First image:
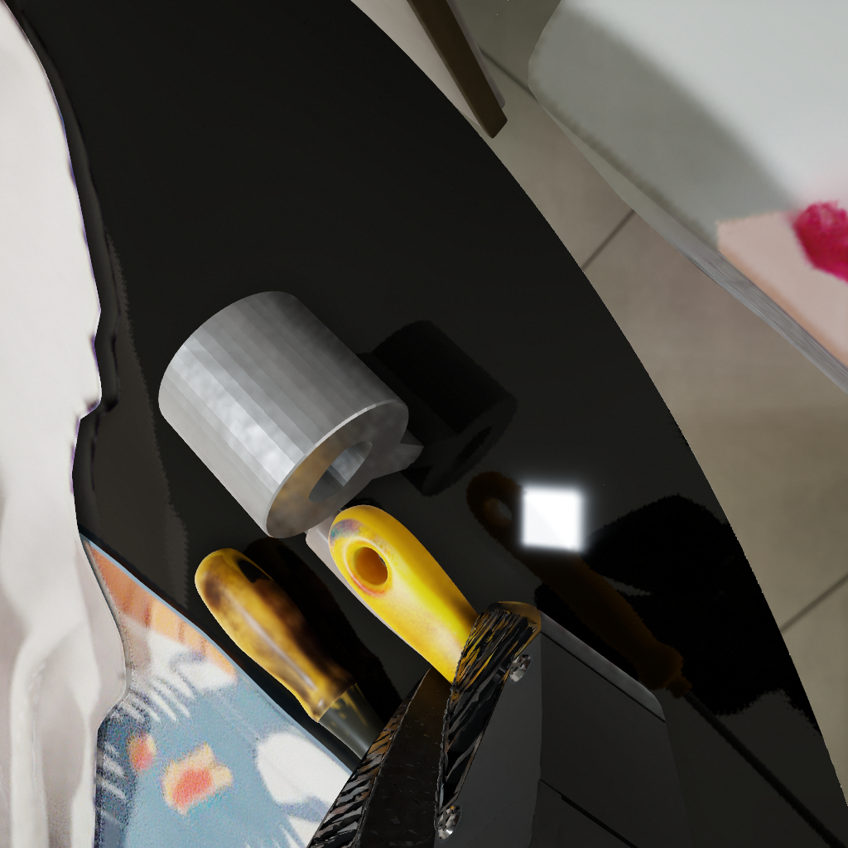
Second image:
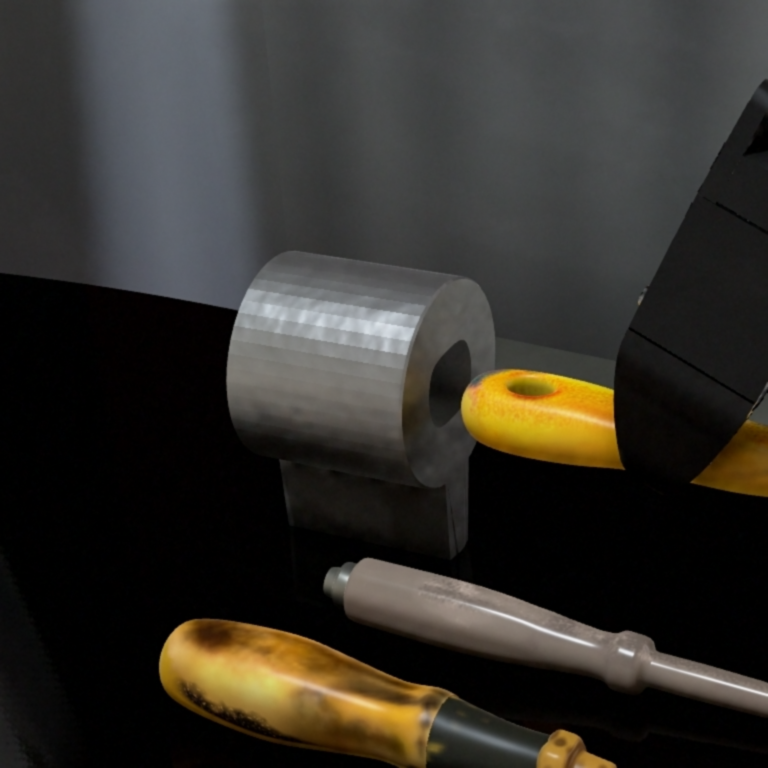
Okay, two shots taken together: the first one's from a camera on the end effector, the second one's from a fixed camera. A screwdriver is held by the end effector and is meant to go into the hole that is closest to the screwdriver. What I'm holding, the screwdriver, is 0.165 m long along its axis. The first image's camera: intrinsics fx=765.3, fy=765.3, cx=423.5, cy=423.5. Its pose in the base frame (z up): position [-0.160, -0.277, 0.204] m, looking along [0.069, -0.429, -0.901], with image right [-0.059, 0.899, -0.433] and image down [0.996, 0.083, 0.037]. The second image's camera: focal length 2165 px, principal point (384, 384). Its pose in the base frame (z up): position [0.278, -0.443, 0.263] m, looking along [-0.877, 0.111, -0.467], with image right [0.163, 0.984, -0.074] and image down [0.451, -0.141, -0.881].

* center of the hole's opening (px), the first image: (340, 472)
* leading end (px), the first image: (339, 513)
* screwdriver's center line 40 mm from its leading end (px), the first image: (449, 634)
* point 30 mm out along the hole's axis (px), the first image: (422, 558)
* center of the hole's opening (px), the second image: (450, 383)
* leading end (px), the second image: (463, 400)
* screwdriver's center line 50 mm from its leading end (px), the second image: (682, 444)
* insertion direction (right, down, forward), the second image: [-0.88, -0.16, 0.44]
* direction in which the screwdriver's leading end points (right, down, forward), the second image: [-0.88, -0.17, 0.45]
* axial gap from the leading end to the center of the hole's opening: 6.8 mm
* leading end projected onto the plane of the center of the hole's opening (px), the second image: (434, 395)
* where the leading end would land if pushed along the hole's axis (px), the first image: (321, 494)
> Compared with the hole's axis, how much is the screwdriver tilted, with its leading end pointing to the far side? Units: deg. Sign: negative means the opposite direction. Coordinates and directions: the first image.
-0.9
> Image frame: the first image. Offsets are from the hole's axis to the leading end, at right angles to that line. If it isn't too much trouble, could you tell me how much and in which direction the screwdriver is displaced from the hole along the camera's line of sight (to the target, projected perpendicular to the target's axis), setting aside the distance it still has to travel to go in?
2.7 mm away from the camera
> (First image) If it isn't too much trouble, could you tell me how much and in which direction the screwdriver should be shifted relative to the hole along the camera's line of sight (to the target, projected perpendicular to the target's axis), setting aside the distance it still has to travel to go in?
2.7 mm toward the camera
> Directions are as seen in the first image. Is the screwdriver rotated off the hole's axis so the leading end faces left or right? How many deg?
right, 0.5°
